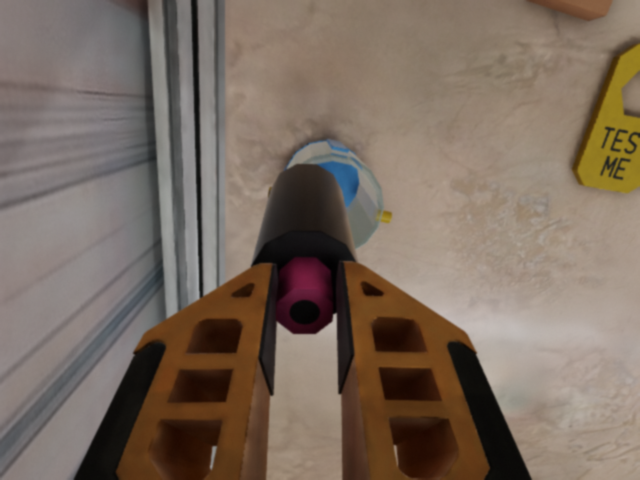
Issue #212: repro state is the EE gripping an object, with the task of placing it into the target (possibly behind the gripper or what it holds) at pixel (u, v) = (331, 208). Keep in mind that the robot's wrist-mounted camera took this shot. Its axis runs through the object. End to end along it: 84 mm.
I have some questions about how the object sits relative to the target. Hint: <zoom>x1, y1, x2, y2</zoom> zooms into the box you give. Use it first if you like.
<zoom>130, 50, 460, 380</zoom>
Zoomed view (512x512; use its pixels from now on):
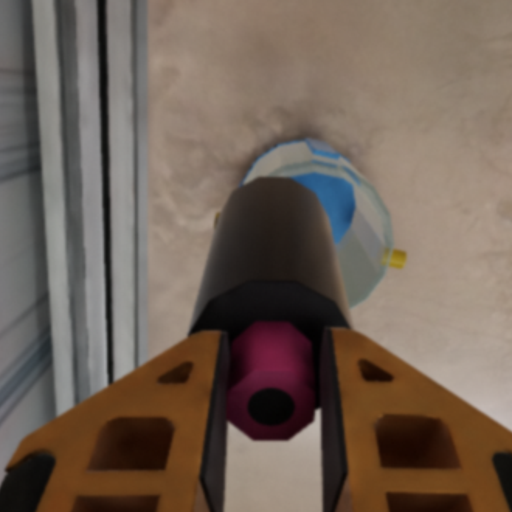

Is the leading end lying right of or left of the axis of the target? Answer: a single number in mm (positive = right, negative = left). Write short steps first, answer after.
Leading end at (273, 230), target at (312, 246)
Gap along the axis ≈ 9.6 mm
Pushed straight in, it lands at (273, 223)
Its miss has a component of 38.9 px left
Scale that way ≈ 3.21 px/mm
Offset = 38.9 / 3.21 = 12.1 mm
Answer: -12.1

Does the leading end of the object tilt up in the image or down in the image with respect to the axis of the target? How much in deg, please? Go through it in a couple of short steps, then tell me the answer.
Leading end at (273, 230)
50 mm back along its center line: (272, 311)
If it were straight, that would be at (273, 281)
The difference has a component of 30.9 px down in the image
At about 4.36 px/mm, that's 30.9 / 4.36 = 7.1 mm
Its tail end leans asin(7.1 / 50) = 8° that way, so its leading end points up in the image
Answer: Up, 8°

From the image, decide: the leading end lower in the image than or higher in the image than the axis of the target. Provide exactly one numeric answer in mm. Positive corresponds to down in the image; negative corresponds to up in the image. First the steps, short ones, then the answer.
Leading end at (273, 230), target at (312, 246)
Gap along the axis ≈ 9.6 mm
Pushed straight in, it lands at (273, 223)
Its miss has a component of 23.7 px up in the image
Scale that way ≈ 3.15 px/mm
Offset = 23.7 / 3.15 = 7.5 mm
Answer: -7.5
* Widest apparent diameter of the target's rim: 145 px
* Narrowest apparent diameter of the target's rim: 139 px
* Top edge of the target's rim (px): (313, 172)
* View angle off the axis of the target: 15°
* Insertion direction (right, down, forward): [-0.03, -0.32, 0.95]
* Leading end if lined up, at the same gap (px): (314, 254)
